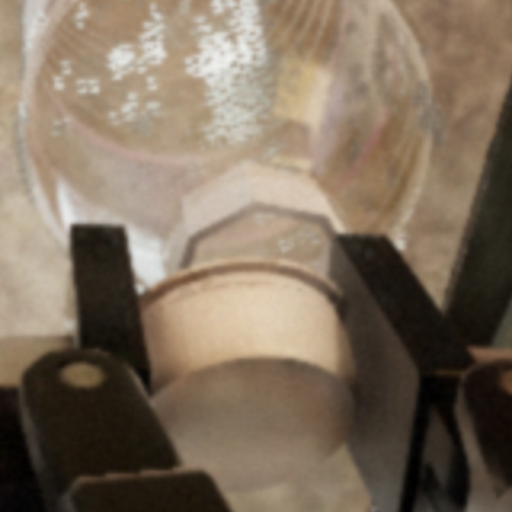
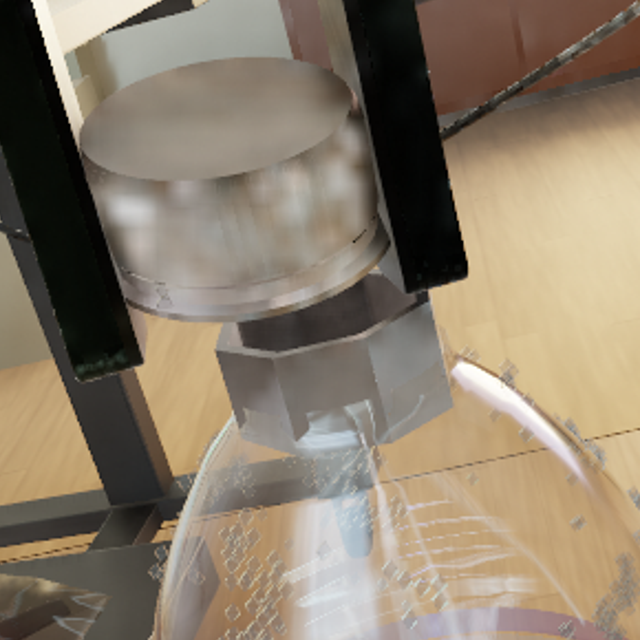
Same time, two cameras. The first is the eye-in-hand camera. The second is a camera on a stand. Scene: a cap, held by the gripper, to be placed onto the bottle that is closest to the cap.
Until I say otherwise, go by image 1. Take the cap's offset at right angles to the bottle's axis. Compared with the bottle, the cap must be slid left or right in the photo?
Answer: Right

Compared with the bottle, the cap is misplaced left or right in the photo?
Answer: Left

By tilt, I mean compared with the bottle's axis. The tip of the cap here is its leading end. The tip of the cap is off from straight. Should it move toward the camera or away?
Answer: away
